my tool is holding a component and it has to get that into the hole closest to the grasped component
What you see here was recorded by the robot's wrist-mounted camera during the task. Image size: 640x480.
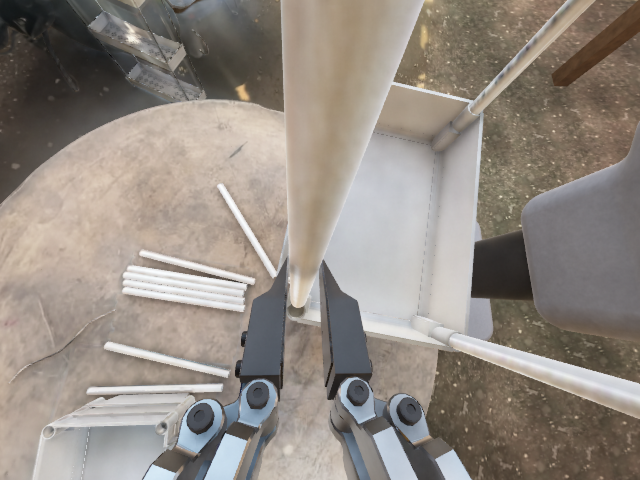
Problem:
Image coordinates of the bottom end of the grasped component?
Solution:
[298, 299]
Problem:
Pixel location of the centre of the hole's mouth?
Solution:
[295, 310]
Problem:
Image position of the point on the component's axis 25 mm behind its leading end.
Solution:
[299, 295]
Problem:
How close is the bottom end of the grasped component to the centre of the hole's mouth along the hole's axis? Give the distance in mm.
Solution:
Can't tell exactly from nearly end-on: about 0 to 22 mm. A look from the side would settle it.
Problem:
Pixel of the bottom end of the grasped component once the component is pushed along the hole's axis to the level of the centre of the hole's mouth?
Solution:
[298, 299]
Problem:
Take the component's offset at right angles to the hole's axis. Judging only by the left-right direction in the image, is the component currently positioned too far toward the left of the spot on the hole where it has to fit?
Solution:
No
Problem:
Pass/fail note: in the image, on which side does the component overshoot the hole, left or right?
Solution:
Right
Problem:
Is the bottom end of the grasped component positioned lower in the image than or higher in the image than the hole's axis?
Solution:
higher
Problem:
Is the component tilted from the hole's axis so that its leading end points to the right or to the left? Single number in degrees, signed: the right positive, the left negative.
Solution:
-1
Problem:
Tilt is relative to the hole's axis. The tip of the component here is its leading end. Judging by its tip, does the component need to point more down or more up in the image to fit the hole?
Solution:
up
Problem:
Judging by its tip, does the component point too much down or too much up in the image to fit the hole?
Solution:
down
